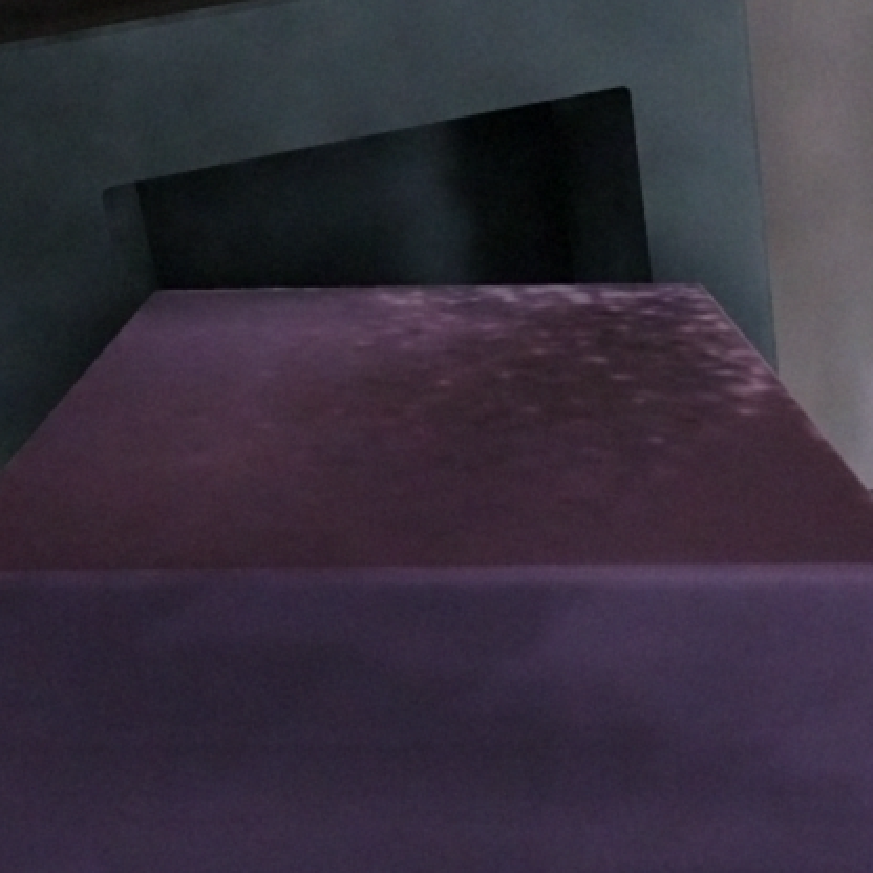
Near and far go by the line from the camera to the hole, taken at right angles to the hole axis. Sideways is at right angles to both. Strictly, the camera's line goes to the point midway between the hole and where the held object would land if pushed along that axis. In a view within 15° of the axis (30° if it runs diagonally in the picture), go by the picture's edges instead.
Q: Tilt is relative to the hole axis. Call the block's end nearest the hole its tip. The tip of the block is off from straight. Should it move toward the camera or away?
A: toward
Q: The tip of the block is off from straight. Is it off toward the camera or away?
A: away
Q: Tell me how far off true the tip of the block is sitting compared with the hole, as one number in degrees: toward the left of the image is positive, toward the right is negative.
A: -10°
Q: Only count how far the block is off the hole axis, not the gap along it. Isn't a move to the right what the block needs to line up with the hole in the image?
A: Yes
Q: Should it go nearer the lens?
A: Yes
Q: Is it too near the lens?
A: No
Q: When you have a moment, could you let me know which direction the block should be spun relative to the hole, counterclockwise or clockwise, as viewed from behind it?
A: Counterclockwise
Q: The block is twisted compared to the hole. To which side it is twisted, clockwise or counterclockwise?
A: Clockwise
